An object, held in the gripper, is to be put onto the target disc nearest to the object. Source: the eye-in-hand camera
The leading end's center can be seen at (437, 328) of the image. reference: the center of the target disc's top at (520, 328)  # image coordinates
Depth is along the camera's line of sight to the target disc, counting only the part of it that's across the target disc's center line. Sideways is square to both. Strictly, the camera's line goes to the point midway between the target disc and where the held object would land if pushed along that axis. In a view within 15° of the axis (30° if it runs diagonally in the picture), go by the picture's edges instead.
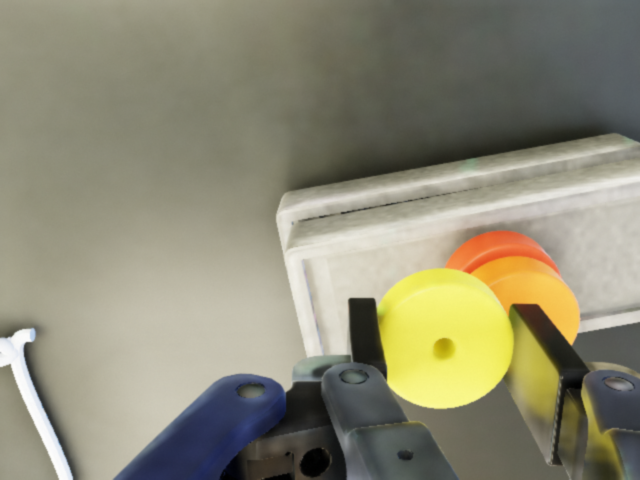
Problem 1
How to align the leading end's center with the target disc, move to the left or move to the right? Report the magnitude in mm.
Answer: 19.6 mm right
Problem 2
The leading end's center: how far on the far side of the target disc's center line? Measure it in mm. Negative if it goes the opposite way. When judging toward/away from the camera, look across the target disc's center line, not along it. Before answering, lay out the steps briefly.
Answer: Leading end at (437, 328), target disc at (520, 328)
Gap along the axis ≈ 9.6 mm
Pushed straight on, it lands at (430, 310)
Its miss has a component of 52.5 px nearer to the camera
Scale that way ≈ 3.13 px/mm
Offset = 52.5 / 3.13 = 16.8 mm
Answer: -16.8
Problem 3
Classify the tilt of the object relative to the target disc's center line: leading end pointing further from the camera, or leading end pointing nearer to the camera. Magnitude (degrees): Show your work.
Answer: Leading end at (437, 328)
10 mm back along its center line: (443, 346)
If it were straight, that would be at (445, 349)
The difference has a component of 3.2 px nearer to the camera
At about 3.48 px/mm, that's 3.2 / 3.48 = 0.9 mm
Its rear end leans asin(0.9 / 10) = 5° that way, so its leading end points further from the camera
Answer: 5° further
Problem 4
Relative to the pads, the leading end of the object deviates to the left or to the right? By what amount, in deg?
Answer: 0°
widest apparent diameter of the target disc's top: 125 px
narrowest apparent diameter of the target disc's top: 103 px
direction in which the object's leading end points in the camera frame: [0.01, -0.31, 0.95]
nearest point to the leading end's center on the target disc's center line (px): (531, 347)
